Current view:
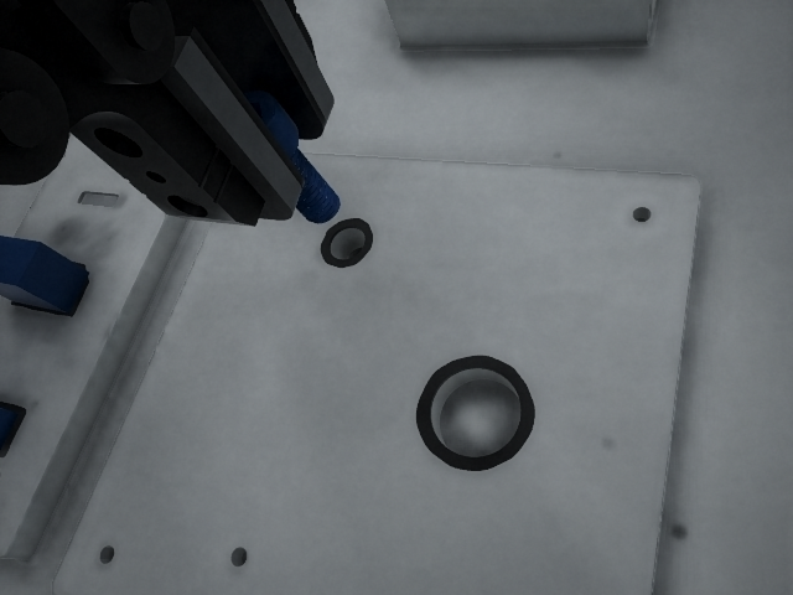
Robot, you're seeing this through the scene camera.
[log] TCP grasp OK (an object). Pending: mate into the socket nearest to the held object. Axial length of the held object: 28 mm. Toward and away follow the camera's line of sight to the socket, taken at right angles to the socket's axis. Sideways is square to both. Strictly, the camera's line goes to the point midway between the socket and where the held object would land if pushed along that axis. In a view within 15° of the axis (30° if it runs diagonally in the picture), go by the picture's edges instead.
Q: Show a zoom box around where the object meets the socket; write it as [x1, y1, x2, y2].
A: [260, 170, 390, 300]
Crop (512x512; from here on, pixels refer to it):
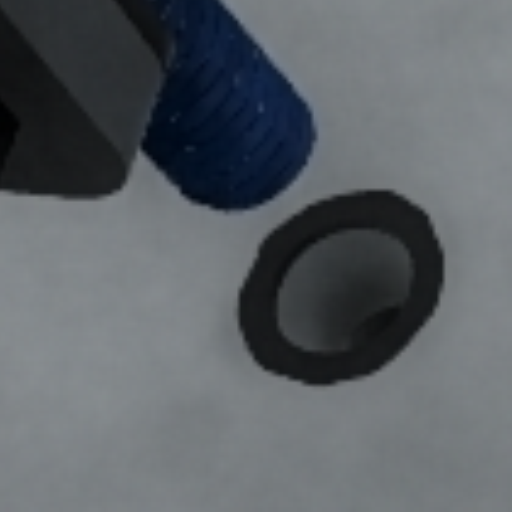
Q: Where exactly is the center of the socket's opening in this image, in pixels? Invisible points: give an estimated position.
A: (340, 286)
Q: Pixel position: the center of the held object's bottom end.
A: (246, 150)
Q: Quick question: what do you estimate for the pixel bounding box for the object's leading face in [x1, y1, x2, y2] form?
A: [178, 85, 315, 217]
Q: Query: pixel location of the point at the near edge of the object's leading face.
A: (279, 197)
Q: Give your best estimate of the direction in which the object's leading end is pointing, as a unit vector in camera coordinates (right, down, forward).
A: [0.37, 0.42, 0.83]
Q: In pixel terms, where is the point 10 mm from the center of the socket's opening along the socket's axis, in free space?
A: (274, 195)
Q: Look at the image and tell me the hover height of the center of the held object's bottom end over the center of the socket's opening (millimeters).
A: 14
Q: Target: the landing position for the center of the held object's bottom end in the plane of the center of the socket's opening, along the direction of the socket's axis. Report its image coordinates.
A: (340, 280)
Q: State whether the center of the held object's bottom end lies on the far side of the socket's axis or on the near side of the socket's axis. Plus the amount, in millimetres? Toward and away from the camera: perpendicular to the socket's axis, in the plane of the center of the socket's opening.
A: 0 mm
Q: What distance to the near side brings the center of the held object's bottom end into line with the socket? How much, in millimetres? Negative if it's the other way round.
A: 0
